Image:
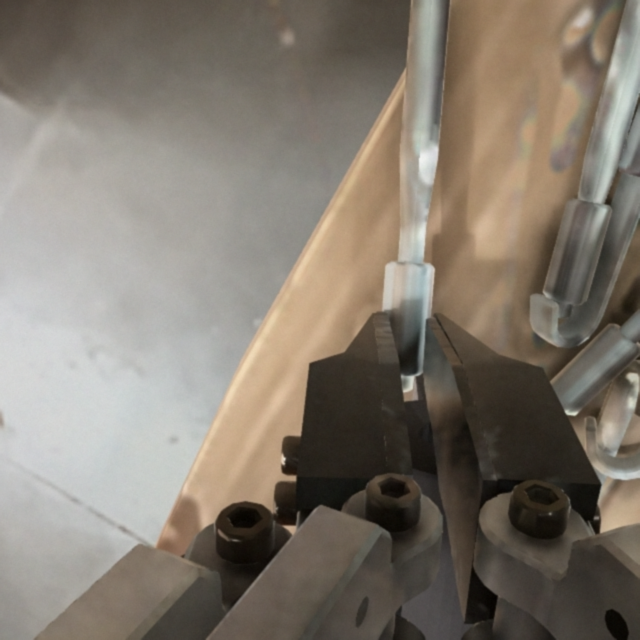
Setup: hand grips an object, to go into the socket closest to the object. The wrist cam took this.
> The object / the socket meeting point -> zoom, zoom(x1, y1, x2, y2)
zoom(240, 210, 530, 500)
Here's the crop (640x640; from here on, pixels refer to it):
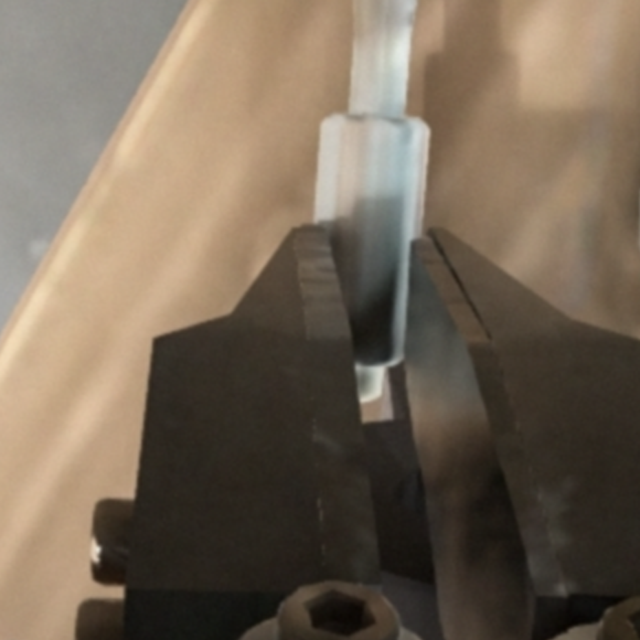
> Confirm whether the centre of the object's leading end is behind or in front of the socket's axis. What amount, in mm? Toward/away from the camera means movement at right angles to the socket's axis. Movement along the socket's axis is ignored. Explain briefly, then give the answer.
Leading end at [354, 398], socket at [462, 496]
Gap along the axis ≈ 5.8 mm
Pushed straight in, it lands at [347, 461]
Its miss has a component of 19.4 px away from the viewer
Scale that way ≈ 5.25 px/mm
Offset = 19.4 / 5.25 = 3.7 mm
Answer: Behind, 3.7 mm
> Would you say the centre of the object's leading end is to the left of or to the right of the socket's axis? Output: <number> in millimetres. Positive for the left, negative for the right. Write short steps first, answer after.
Leading end at [354, 398], socket at [462, 496]
Gap along the axis ≈ 5.8 mm
Pushed straight in, it lands at [347, 461]
Its miss has a component of 117.9 px to the left
Scale that way ≈ 12.26 px/mm
Offset = 117.9 / 12.26 = 9.6 mm
Answer: 9.6
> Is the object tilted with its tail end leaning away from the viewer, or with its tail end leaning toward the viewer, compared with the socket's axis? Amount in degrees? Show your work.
If it were straight, the object would be seen about 67° from end-on
It's seen about 76° from end-on
Its tail end leans 76 - 67 = 9° away from the viewer, so its leading end points toward the viewer
Answer: Away, 9 degrees
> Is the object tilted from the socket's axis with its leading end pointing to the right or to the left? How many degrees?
Right, 1 degree
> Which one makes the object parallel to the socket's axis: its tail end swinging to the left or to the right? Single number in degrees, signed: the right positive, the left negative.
1
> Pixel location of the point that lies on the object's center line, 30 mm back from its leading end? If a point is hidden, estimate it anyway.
[383, 34]
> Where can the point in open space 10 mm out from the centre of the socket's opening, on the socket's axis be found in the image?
[476, 382]
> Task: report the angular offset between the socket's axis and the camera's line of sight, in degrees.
64 degrees
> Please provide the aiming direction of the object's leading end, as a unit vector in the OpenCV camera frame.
[-0.06, 0.99, 0.15]
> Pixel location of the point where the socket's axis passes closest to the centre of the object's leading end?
[470, 431]
